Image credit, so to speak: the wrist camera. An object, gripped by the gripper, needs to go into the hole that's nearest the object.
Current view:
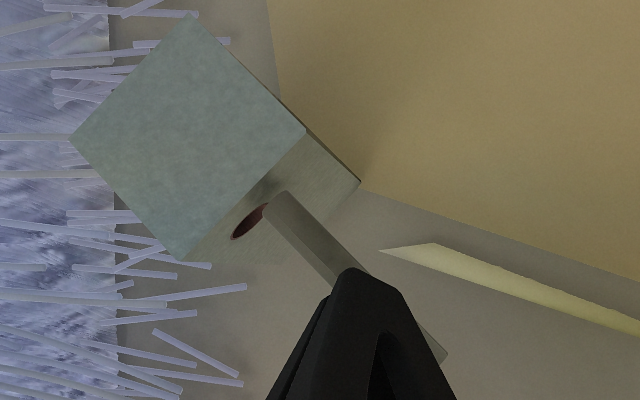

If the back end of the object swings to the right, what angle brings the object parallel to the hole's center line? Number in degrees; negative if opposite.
-1
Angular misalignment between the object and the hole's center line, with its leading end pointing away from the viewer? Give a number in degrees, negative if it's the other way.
-2
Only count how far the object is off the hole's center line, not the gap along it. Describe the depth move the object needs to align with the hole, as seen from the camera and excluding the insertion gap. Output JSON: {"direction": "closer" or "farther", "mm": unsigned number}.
{"direction": "farther", "mm": 6}
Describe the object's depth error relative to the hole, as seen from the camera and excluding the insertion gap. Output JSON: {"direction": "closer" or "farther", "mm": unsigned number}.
{"direction": "closer", "mm": 6}
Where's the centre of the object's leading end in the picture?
(274, 202)
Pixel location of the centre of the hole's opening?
(250, 221)
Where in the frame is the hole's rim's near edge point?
(245, 217)
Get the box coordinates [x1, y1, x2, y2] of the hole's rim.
[232, 204, 268, 238]
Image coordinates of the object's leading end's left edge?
(261, 214)
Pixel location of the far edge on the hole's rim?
(254, 225)
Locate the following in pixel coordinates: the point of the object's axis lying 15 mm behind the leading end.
(321, 250)
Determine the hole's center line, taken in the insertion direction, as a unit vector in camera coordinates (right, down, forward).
[-0.69, -0.70, 0.20]
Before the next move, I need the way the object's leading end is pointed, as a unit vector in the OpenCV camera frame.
[-0.70, -0.70, 0.18]
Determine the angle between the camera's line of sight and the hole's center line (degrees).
76
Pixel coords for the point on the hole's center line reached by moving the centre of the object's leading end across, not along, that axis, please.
(256, 227)
